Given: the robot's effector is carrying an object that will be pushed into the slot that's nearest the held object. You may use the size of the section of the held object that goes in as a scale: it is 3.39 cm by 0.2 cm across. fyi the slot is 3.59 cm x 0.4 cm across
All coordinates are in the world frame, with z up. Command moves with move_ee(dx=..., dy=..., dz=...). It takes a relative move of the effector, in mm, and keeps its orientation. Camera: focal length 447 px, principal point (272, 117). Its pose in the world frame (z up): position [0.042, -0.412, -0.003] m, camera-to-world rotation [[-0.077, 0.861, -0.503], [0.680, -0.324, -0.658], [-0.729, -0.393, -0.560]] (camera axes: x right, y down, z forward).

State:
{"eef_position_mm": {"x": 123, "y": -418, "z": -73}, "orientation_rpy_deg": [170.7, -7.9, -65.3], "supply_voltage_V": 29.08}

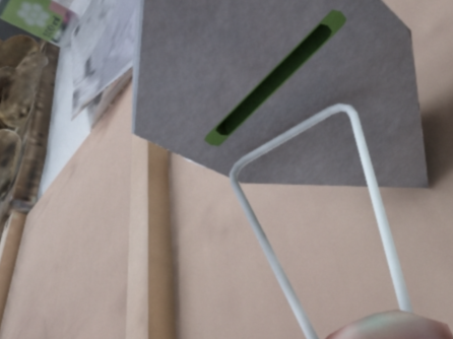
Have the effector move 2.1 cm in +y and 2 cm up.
move_ee(dx=0, dy=21, dz=20)
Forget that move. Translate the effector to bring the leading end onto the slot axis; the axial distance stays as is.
move_ee(dx=-3, dy=7, dz=11)
